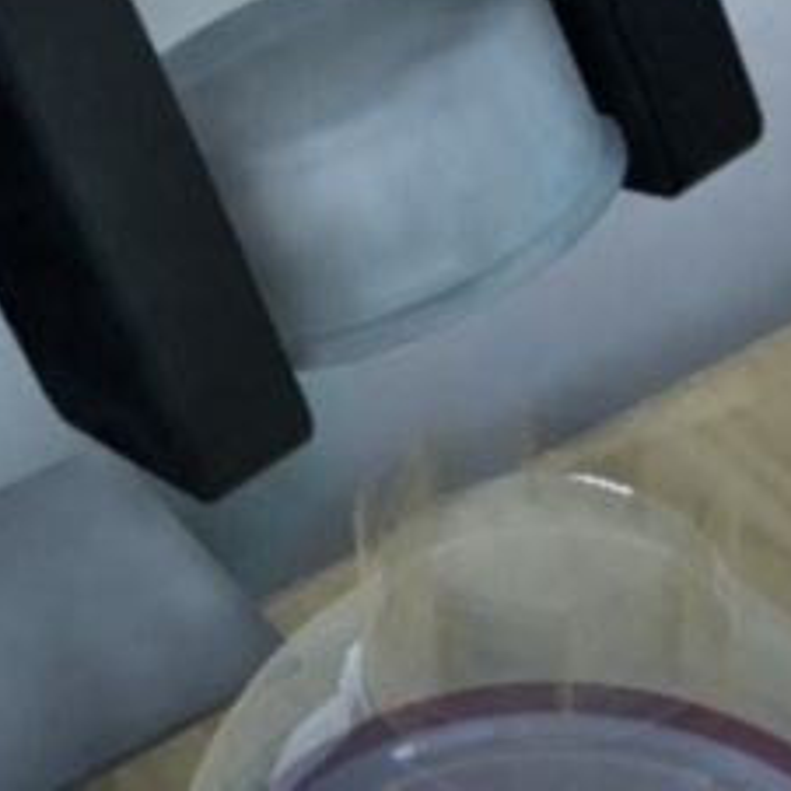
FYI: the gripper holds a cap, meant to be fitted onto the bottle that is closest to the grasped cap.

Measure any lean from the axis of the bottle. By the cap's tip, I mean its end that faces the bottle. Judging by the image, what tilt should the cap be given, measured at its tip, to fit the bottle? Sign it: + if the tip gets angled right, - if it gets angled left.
-17°

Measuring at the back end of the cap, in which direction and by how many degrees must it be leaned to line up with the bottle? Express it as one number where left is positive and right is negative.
-17°

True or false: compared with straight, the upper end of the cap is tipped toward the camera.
False

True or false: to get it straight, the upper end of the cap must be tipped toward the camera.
True

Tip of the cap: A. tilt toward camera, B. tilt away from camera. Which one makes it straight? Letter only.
B

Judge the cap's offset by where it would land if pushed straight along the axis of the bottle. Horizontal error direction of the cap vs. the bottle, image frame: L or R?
L

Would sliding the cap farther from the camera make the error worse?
No

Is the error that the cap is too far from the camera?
No

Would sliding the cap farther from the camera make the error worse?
No
